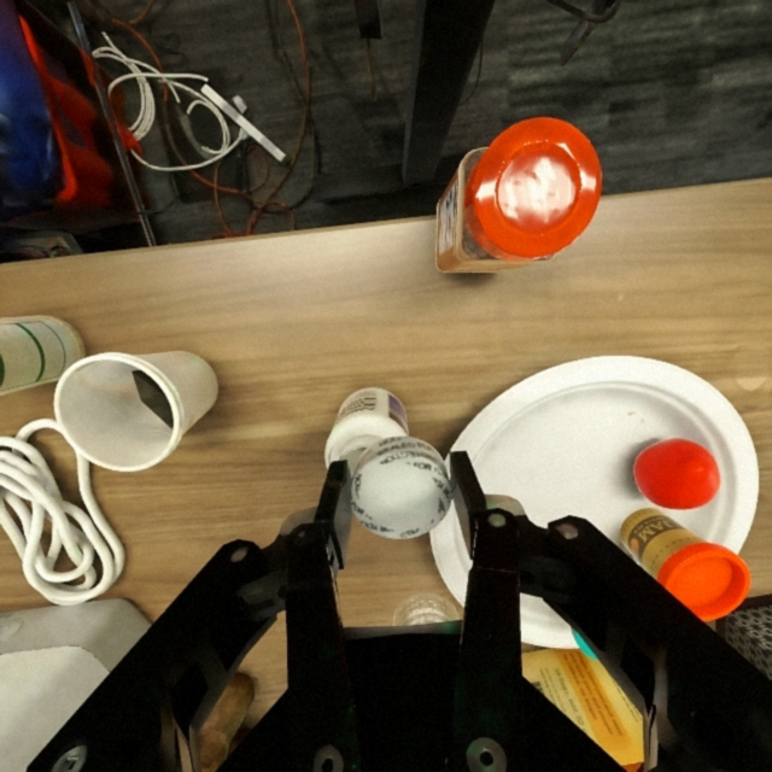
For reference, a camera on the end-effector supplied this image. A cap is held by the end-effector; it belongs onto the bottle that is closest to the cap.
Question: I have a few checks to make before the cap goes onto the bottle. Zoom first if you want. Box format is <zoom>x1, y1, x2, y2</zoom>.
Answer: <zoom>290, 370, 510, 590</zoom>
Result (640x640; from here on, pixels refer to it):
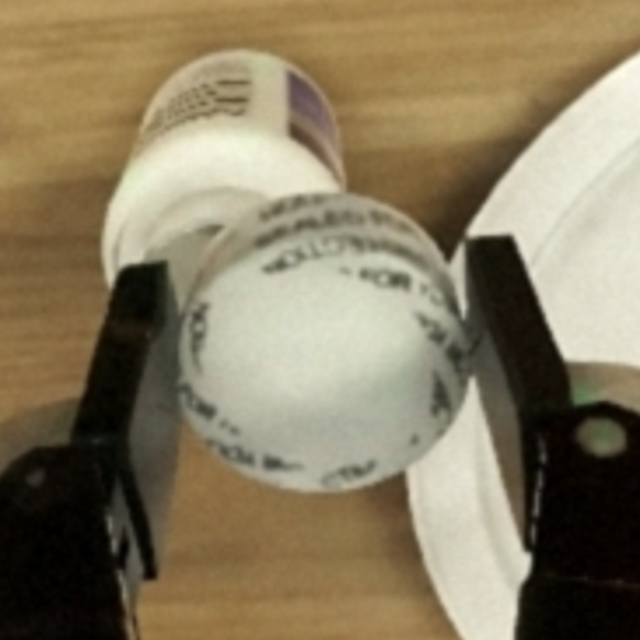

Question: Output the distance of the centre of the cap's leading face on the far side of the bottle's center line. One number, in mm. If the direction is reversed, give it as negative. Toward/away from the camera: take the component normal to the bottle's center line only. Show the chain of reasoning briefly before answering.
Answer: Leading end at (320, 306), bottle at (222, 306)
Gap along the axis ≈ 17.5 mm
Pushed straight on, it lands at (316, 255)
Its miss has a component of 53.1 px to the near side
Scale that way ≈ 5.69 px/mm
Offset = 53.1 / 5.69 = 9.3 mm
Final answer: -9.3

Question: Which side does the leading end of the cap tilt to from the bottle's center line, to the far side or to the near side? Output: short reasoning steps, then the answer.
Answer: Leading end at (320, 306)
10 mm back along its center line: (322, 346)
If it were straight, that would be at (322, 340)
The difference has a component of 6.2 px to the far side
At about 6.64 px/mm, that's 6.2 / 6.64 = 0.9 mm
Its back end leans asin(0.9 / 10) = 5° that way, so its leading end points to the near side
Final answer: near side

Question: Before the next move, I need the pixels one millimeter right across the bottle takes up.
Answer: 6.1

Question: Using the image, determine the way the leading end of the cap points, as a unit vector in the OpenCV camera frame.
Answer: [0.00, -0.33, 0.94]

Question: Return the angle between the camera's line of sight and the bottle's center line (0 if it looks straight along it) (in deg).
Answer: 27 degrees

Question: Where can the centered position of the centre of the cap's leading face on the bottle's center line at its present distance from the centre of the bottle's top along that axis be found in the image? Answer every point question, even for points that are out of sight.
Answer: (216, 362)
